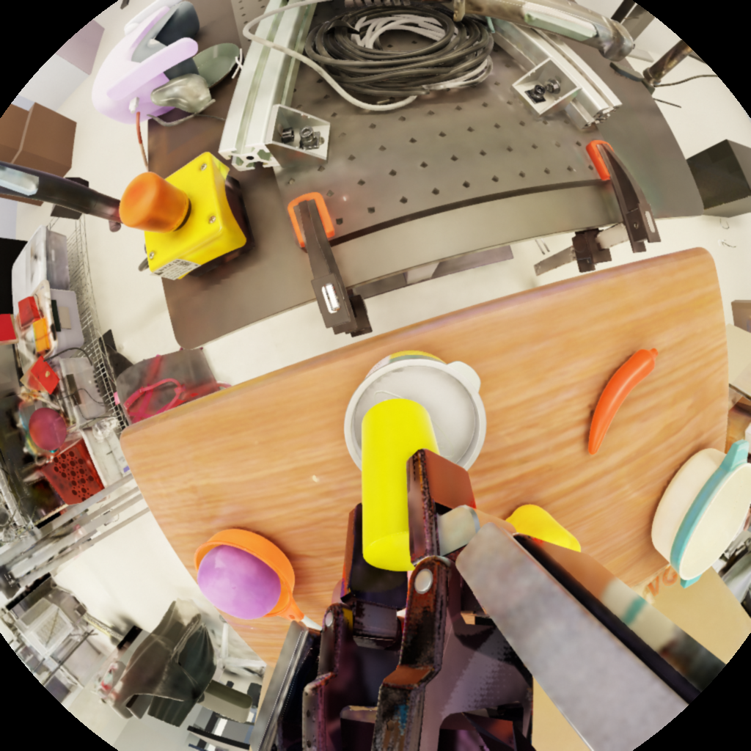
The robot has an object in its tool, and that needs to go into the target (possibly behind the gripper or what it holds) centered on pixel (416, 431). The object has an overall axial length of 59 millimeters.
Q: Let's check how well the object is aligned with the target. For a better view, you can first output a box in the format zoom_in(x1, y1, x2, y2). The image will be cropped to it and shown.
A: zoom_in(240, 260, 530, 550)
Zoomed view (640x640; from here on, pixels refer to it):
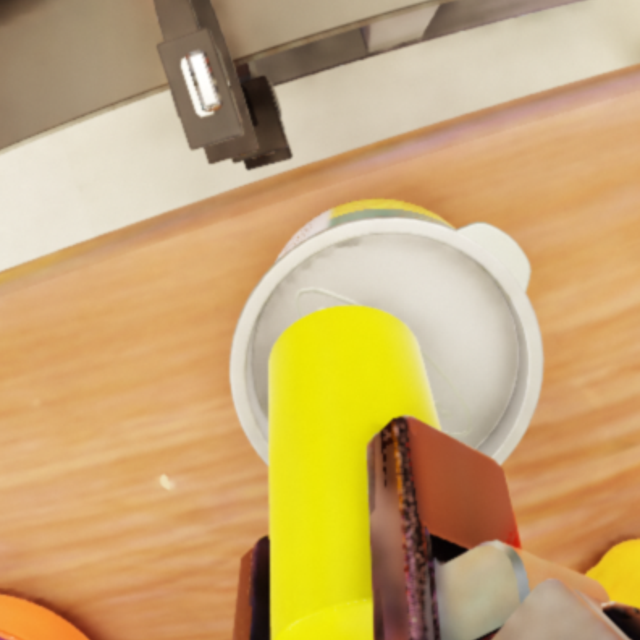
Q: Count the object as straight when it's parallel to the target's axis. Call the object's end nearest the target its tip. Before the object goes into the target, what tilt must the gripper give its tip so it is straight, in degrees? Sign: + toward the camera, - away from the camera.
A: -24.1°
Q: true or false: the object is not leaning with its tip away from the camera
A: true
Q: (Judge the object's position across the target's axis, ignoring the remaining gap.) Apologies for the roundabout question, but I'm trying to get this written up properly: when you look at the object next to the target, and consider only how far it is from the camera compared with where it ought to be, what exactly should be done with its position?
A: Move it farther from the camera
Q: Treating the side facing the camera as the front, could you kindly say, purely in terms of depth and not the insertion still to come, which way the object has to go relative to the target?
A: Toward the back
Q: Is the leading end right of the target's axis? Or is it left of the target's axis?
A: left
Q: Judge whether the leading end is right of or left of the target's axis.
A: left
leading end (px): (344, 365)
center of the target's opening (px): (388, 377)
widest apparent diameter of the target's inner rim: 283 px
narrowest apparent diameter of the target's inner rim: 266 px
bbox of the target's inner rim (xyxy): [246, 234, 527, 502]
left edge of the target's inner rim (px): (246, 388)
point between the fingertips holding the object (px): (364, 509)
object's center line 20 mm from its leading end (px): (354, 441)
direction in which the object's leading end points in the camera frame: [-0.03, -0.54, 0.84]
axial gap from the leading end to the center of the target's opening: 7 mm
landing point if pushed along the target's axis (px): (345, 354)
